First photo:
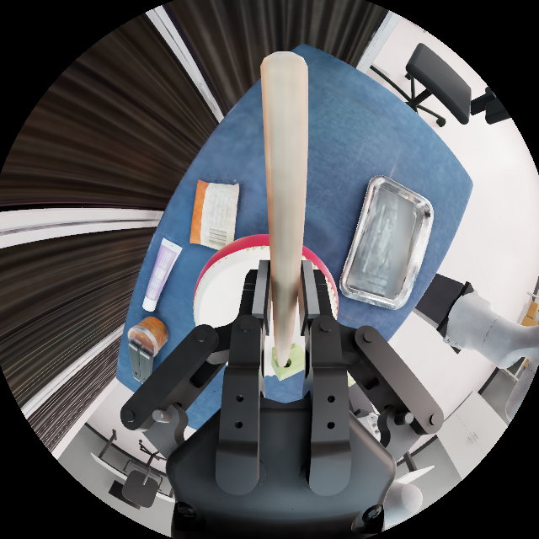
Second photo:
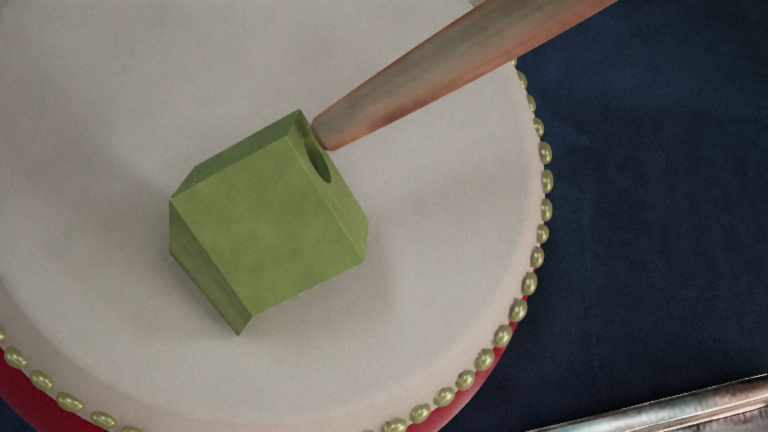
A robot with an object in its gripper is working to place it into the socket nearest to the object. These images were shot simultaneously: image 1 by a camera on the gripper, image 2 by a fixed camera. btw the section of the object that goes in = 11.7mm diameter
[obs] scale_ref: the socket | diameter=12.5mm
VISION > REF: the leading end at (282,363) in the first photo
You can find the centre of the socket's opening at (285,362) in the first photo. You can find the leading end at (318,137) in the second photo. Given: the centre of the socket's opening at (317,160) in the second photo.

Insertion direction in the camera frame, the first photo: [-0.01, 0.70, 0.72]
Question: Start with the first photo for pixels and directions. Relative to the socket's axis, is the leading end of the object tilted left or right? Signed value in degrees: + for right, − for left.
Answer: 3.7
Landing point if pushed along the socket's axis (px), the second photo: (307,143)
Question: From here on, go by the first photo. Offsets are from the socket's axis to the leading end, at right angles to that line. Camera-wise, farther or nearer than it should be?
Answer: Nearer
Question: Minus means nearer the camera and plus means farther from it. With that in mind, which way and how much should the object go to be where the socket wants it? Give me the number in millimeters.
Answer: +3 mm
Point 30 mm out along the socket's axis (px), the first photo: (288,353)
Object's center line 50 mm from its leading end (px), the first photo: (283,344)
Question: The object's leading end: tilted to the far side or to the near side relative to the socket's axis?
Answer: Near side
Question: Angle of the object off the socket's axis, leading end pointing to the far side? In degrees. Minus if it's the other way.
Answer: -2.0
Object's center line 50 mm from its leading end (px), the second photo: (501,29)
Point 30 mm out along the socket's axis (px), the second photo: (426,102)
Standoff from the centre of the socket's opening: 3 mm
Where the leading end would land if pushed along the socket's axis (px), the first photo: (281,364)
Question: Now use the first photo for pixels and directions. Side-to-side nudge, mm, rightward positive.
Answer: 4 mm
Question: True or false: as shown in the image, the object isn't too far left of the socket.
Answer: False
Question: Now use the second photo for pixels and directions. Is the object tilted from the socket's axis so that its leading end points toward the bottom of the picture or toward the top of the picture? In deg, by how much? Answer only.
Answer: Down, 2.3 degrees
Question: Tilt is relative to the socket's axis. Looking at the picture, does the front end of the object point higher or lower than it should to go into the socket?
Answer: lower
